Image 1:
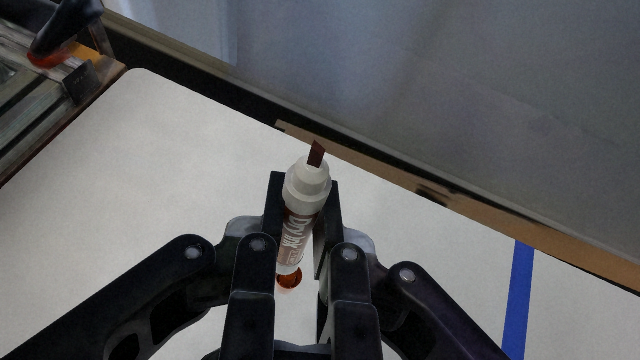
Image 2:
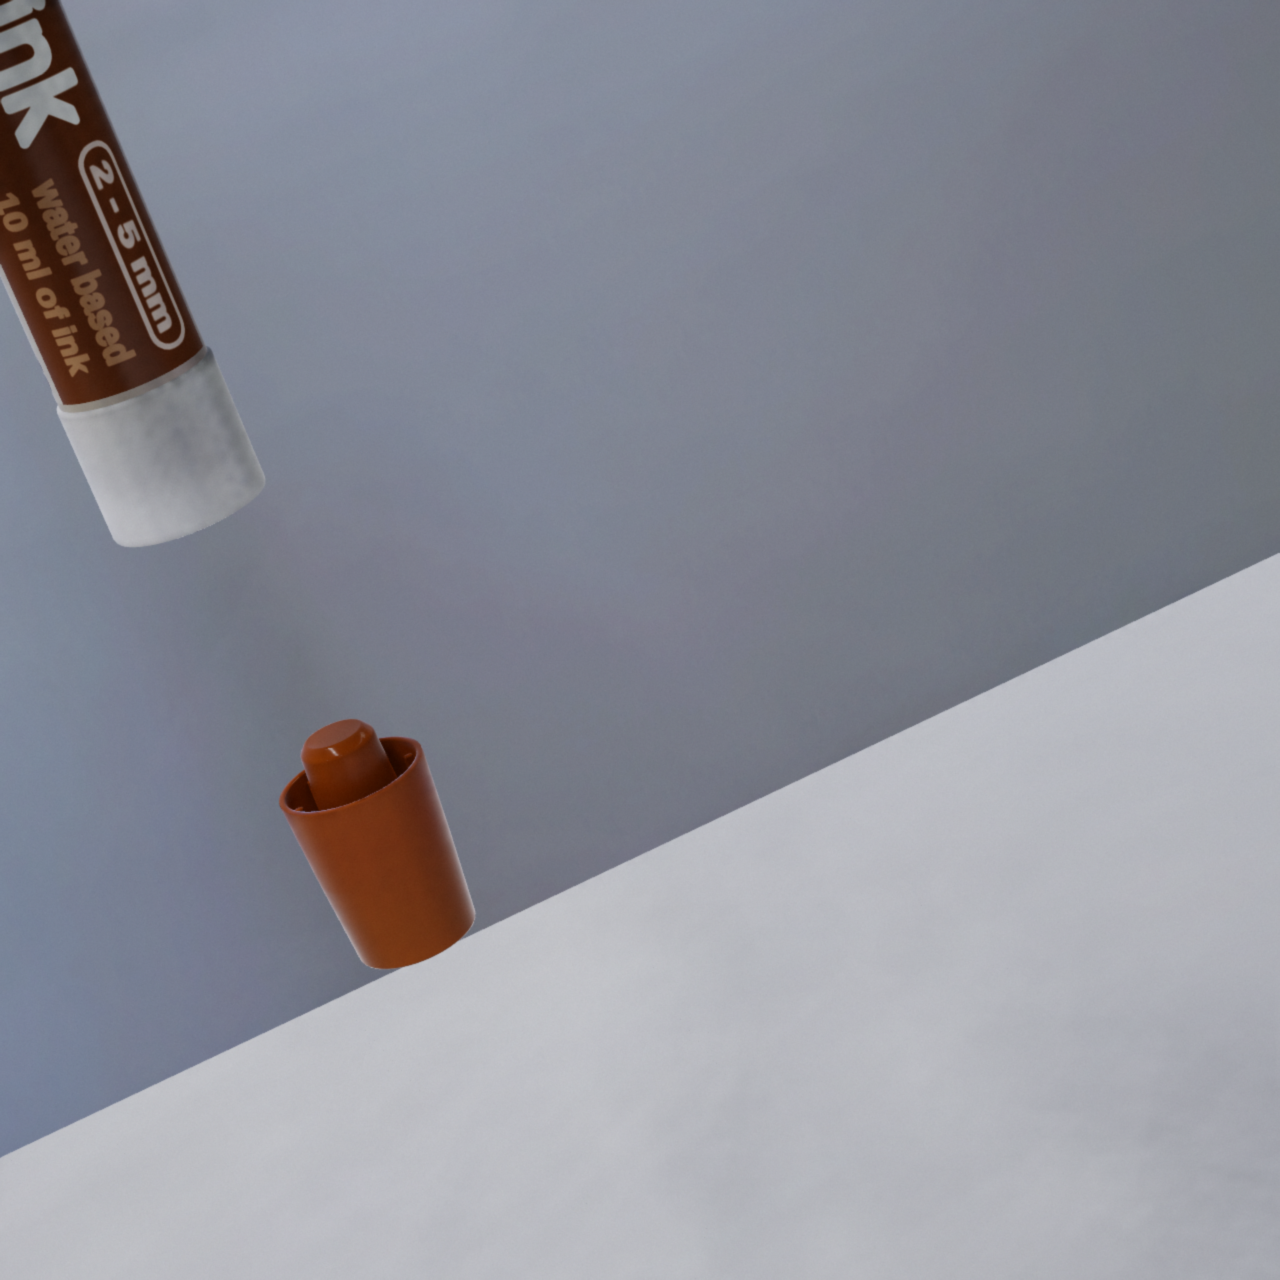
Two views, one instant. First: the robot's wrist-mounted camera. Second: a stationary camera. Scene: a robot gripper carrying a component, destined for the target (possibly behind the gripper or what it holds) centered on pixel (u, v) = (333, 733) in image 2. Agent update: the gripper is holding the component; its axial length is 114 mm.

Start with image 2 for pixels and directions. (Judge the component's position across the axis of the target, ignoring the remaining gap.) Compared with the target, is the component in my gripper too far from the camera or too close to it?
It's too close to the camera.

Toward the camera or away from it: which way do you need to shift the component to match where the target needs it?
Away

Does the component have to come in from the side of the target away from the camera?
No

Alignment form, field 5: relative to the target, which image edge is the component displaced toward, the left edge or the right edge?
Left edge

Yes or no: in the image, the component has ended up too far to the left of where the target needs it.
Yes

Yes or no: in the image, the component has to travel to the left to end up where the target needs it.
No
